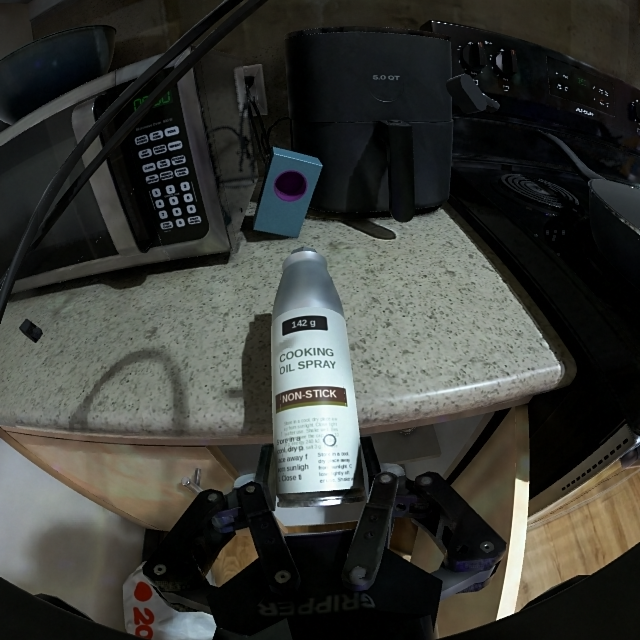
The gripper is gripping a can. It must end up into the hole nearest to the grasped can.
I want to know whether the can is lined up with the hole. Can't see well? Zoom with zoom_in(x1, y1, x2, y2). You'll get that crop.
zoom_in(170, 170, 490, 490)
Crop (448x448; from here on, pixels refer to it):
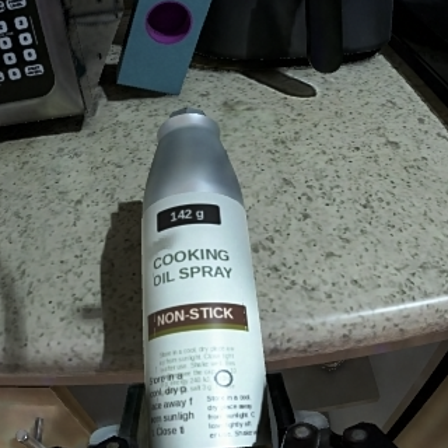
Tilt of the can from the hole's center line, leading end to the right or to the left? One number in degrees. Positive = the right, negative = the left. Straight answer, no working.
7
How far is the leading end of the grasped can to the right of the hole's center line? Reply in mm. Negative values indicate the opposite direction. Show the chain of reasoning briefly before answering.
Leading end at (187,121), hole at (168,22)
Gap along the axis ≈ 186.1 mm
Pushed straight in, it lands at (164,21)
Its miss has a component of 4.4 px to the left
Scale that way ≈ 1.07 px/mm
Offset = 4.4 / 1.07 = 4.1 mm
Answer: -4.1
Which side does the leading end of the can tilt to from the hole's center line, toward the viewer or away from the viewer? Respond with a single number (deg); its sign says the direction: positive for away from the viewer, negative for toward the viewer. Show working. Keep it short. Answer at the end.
If it were straight, the can would be seen about 32° from end-on
It's seen about 48° from end-on
Its rear end leans 48 - 32 = 16° away from the viewer, so its leading end points toward the viewer
Answer: -16
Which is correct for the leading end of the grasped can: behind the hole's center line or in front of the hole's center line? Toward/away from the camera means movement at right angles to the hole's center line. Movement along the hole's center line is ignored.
in front
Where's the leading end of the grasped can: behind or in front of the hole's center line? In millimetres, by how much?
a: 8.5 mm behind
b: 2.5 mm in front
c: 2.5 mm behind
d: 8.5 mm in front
b
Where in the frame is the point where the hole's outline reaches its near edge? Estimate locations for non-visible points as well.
(163,2)
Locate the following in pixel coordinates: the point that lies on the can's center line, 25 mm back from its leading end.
(190,155)
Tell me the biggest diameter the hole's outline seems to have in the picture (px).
44
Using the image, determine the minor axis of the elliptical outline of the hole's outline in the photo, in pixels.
40
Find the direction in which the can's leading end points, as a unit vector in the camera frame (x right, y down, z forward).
[-0.08, -0.85, 0.52]
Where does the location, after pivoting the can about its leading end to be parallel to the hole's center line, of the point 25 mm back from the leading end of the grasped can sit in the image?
(193,145)
